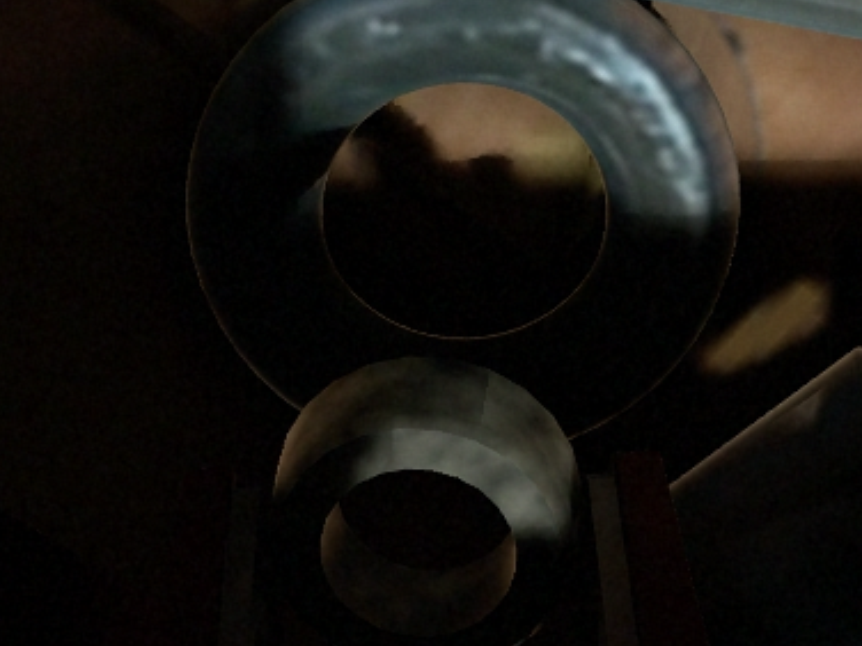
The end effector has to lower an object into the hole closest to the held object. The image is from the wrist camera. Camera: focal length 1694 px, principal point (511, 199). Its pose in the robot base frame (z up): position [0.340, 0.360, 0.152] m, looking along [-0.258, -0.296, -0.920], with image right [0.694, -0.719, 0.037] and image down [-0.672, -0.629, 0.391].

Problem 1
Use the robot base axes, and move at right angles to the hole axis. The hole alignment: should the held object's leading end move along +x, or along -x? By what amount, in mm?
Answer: 7 mm +x
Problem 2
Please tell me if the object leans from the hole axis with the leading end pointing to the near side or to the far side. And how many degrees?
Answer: 1° to the far side
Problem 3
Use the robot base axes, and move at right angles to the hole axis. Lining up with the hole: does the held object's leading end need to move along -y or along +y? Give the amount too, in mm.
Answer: 2 mm +y
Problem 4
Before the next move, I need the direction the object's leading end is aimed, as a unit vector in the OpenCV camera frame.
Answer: [0.05, -0.37, 0.93]
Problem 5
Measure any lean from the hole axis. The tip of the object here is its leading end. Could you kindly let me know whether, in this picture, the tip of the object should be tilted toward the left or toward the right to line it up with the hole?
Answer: The tip should be tilted toward the left.
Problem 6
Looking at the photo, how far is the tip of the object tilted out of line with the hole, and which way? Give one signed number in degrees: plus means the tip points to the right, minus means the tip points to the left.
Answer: 5°
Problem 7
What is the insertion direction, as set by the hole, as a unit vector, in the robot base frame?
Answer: [0.00, 0.00, -1.00]
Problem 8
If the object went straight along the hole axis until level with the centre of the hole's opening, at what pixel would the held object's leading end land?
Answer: (431, 299)
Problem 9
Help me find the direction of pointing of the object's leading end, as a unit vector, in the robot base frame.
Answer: [0.05, -0.07, -1.00]
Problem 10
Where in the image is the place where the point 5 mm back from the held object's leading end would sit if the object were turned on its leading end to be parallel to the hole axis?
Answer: (428, 529)
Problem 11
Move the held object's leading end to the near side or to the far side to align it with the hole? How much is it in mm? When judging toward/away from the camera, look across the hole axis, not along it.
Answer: 6 mm to the near side
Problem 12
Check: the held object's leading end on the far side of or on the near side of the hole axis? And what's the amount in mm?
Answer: 6 mm to the far side
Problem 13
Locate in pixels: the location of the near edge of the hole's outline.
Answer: (465, 63)
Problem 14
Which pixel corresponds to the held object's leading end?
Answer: (428, 491)
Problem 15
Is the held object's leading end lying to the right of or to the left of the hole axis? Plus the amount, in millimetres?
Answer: 3 mm left
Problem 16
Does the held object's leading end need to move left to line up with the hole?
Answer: No
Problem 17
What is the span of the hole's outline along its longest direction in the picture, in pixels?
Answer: 362
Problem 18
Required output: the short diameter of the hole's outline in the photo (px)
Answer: 328
